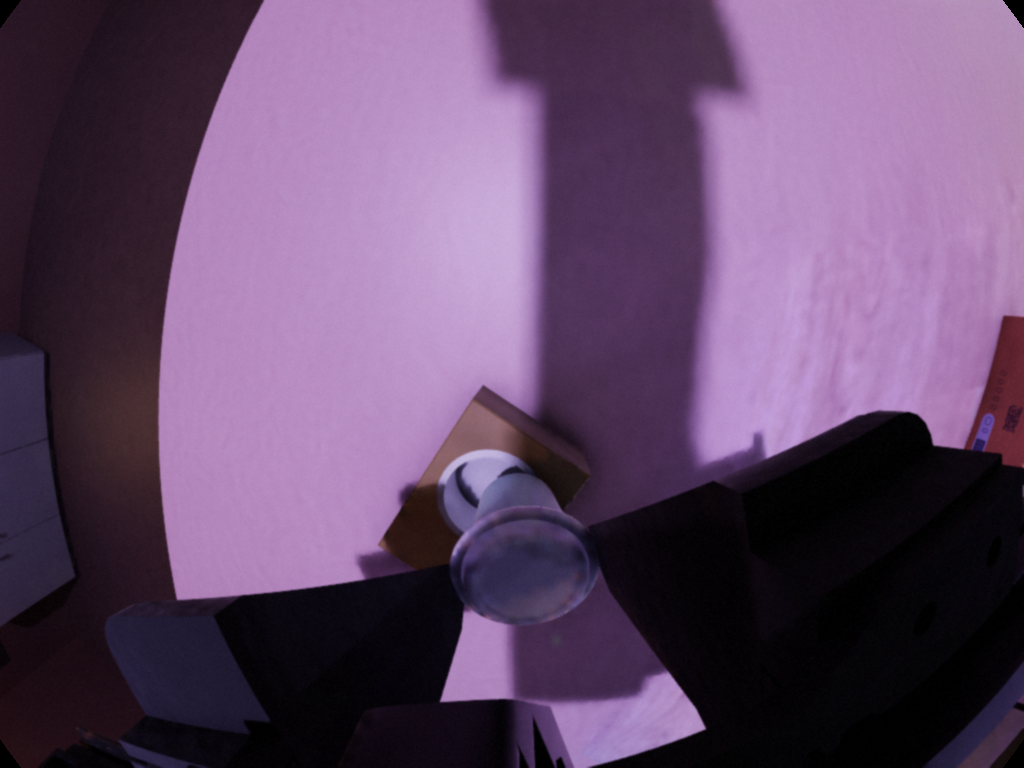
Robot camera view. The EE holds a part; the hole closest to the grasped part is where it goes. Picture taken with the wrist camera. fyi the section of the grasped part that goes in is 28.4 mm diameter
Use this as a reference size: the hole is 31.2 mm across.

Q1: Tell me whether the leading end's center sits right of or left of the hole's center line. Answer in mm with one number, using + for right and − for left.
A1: 9.1

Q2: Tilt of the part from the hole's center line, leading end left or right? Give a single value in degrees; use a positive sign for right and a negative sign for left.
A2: -7

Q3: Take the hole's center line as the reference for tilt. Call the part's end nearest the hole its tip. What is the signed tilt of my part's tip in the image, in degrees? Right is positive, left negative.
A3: -7°

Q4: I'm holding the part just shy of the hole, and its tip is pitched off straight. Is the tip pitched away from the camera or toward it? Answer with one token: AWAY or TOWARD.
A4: TOWARD

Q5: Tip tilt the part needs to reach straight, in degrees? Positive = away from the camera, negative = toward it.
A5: +2°
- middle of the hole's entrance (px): (489, 500)
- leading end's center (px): (516, 505)
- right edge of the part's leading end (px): (552, 509)
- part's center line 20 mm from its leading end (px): (520, 537)
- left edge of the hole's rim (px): (444, 491)
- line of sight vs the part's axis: 29°
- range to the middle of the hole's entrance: 14.5 cm
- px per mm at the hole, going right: 3.0
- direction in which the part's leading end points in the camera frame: [-0.05, -0.22, 0.98]
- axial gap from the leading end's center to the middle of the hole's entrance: 1.5 mm
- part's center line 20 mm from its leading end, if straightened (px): (513, 534)
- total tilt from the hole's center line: 7°
